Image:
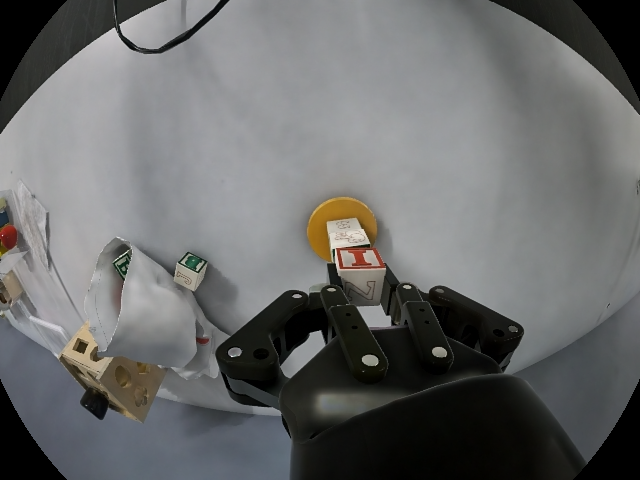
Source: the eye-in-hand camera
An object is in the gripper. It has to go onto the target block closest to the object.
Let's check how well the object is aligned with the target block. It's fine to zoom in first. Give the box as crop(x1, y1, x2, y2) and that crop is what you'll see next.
crop(300, 210, 400, 310)
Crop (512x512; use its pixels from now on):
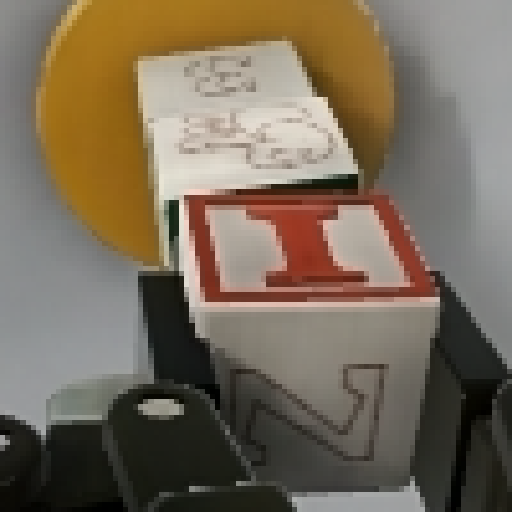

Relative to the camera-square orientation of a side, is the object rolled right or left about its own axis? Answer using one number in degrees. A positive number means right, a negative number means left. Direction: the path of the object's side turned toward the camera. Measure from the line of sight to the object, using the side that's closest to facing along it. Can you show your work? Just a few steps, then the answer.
Across its leading end, its midline runs from (175, 285) to (378, 282)
Square to the camera, that would run from (179, 312) to (377, 254)
So it's rolled about 18° right
Final answer: +18

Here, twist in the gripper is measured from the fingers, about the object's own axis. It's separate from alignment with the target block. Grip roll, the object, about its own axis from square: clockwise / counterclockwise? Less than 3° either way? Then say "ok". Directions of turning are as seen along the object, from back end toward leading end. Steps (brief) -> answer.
Across its leading end, its midline runs from (175, 285) to (378, 282)
Square in the fingers, that would run from (175, 285) to (378, 282)
So it's rolled about 0°
Final answer: ok

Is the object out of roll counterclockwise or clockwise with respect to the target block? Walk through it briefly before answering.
Across its leading end, its midline runs from (175, 285) to (378, 282)
Matched to the target block, that would run from (176, 298) to (379, 269)
So it's rolled about 8° clockwise
Final answer: Clockwise

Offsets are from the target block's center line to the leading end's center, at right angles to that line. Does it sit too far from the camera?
No.
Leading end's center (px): (278, 284)
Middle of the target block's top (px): (270, 271)
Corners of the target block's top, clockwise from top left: (159, 197), (362, 169), (370, 339), (182, 366)
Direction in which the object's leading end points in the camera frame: [-0.02, -0.41, 0.91]
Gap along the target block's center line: 7.9 mm
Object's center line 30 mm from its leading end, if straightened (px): (312, 405)
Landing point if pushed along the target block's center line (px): (271, 257)
